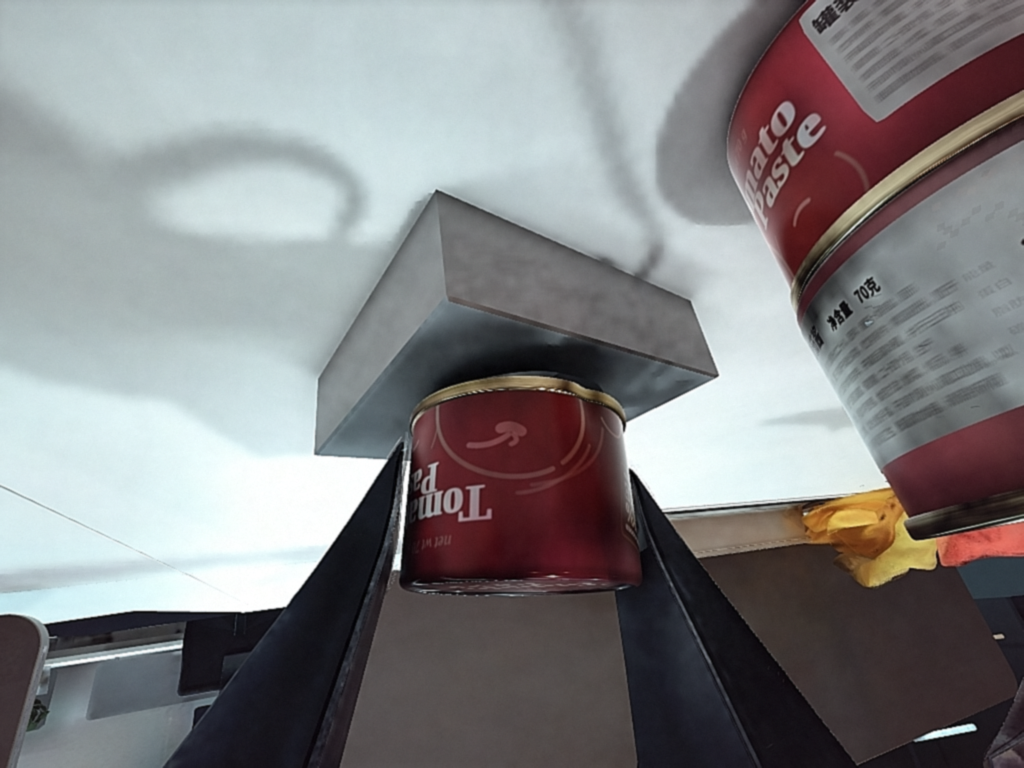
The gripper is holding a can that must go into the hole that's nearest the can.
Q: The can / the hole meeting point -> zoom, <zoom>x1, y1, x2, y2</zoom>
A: <zoom>290, 200, 750, 660</zoom>
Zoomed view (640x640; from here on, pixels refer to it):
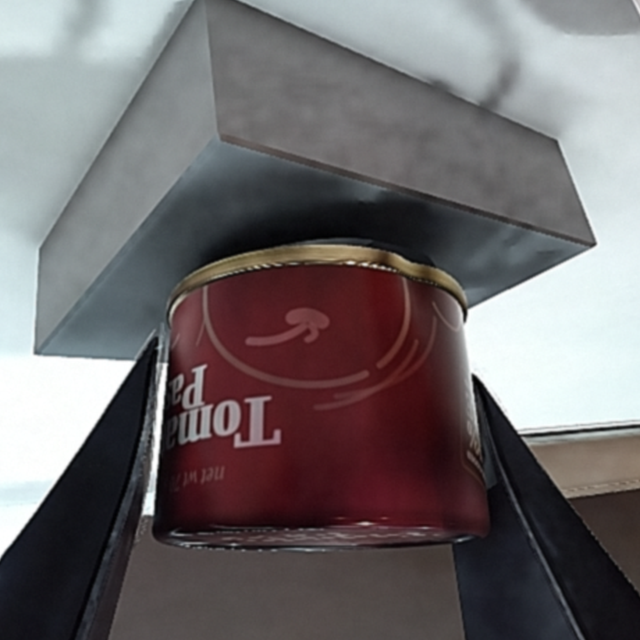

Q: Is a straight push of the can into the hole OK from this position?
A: No. Swing the can's back end 7 degrees right and 2 degrees away from the camera, pivoting on its leading end. Move the can 1.0 mm left and 16.0 mm away from the camera. Then guide it straight in.
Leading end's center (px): (316, 312)
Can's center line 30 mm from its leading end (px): (320, 483)
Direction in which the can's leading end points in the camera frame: [-0.01, -0.88, 0.47]
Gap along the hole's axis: 9.2 mm
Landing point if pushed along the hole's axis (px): (309, 268)
